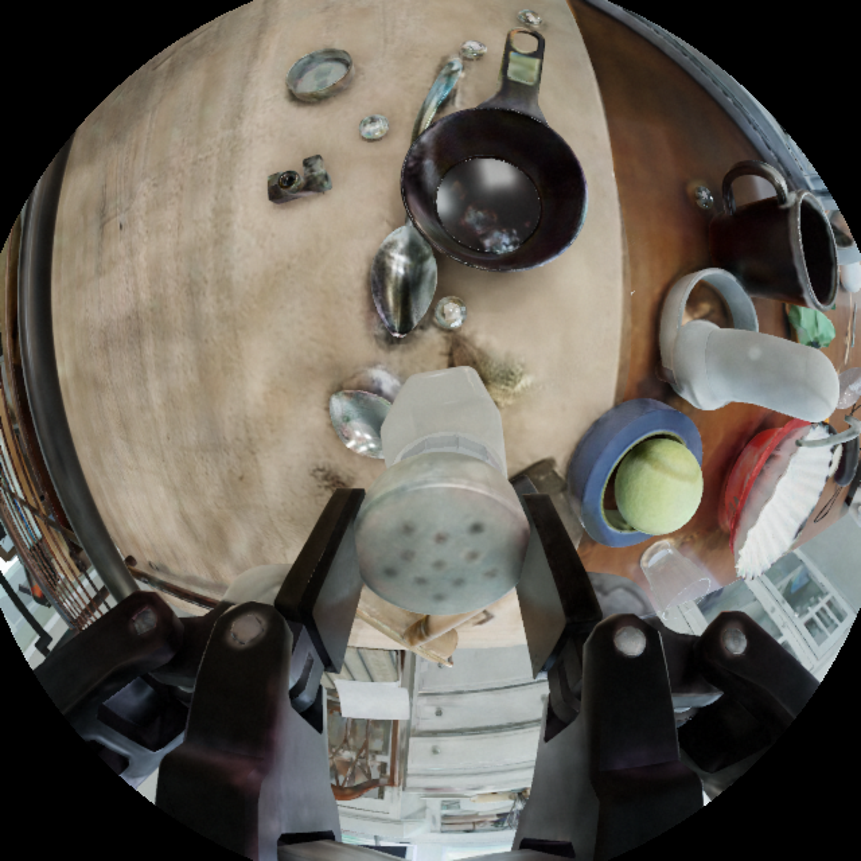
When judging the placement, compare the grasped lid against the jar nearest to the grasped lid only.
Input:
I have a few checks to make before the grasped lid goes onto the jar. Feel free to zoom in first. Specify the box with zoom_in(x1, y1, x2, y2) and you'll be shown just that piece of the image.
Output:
zoom_in(320, 410, 550, 640)
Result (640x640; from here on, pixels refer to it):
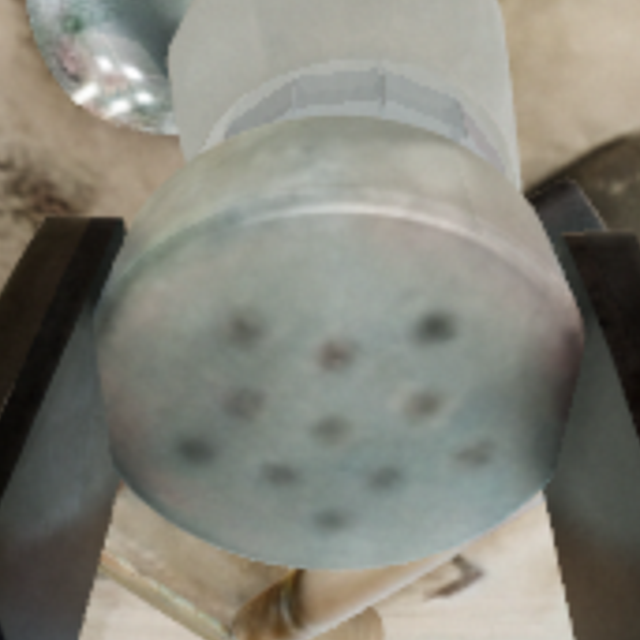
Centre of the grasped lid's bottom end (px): (334, 310)
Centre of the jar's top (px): (356, 248)
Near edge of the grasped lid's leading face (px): (330, 103)
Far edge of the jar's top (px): (356, 370)
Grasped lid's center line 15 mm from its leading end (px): (334, 415)
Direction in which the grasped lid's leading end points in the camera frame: [0.03, -0.31, 0.95]
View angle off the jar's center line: 34 degrees
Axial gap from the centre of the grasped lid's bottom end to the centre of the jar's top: 14.5 mm
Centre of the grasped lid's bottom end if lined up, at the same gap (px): (358, 333)

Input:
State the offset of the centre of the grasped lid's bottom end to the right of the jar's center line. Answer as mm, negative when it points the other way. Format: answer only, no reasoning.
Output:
-2.2

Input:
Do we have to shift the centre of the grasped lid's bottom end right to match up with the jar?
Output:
Yes

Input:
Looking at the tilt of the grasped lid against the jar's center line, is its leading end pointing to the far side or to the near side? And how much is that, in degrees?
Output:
Far side, 3 degrees

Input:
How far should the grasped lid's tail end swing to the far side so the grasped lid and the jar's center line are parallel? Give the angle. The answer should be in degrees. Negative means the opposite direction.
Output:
3

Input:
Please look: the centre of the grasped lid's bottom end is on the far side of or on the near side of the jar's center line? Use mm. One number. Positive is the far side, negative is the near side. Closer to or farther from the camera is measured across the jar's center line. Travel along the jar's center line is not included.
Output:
-2.8

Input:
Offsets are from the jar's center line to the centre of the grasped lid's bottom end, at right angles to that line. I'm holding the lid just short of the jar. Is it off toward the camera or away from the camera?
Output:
It's off toward the camera.
